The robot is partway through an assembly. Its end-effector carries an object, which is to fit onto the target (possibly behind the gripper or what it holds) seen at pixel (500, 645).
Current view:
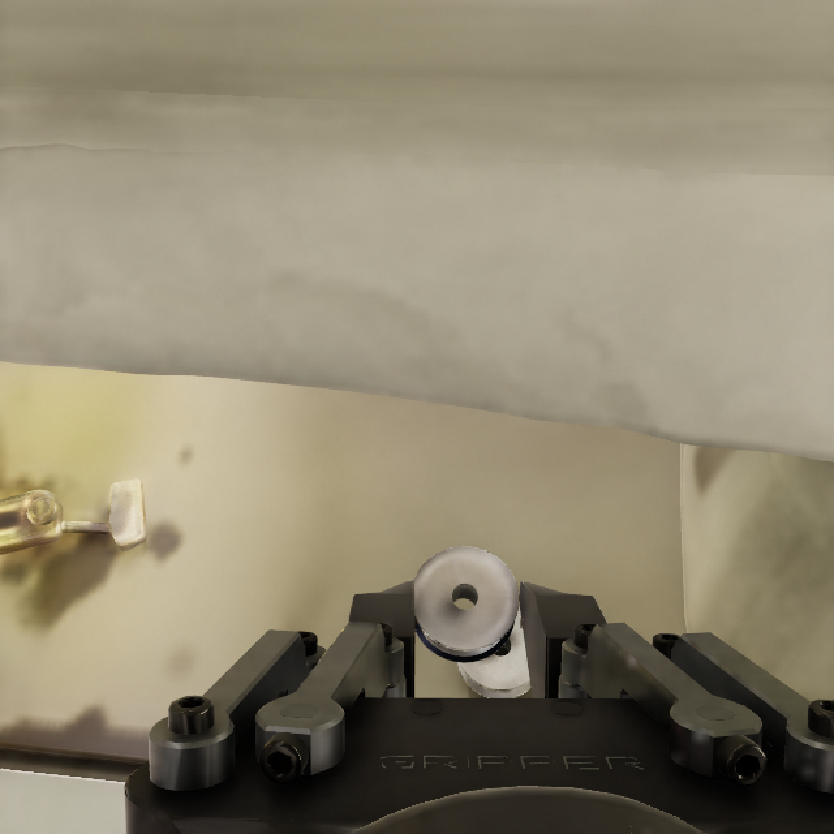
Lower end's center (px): (463, 611)
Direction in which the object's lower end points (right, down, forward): [0.00, 0.50, 0.86]
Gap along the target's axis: 4.4 cm
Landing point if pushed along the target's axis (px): (464, 664)
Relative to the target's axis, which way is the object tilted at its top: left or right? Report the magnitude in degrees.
3° right
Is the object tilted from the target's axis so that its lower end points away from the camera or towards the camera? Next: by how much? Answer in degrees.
1° away
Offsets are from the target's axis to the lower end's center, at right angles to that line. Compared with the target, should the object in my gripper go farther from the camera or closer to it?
It should go farther from the camera.
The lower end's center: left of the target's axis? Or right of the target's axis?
Left
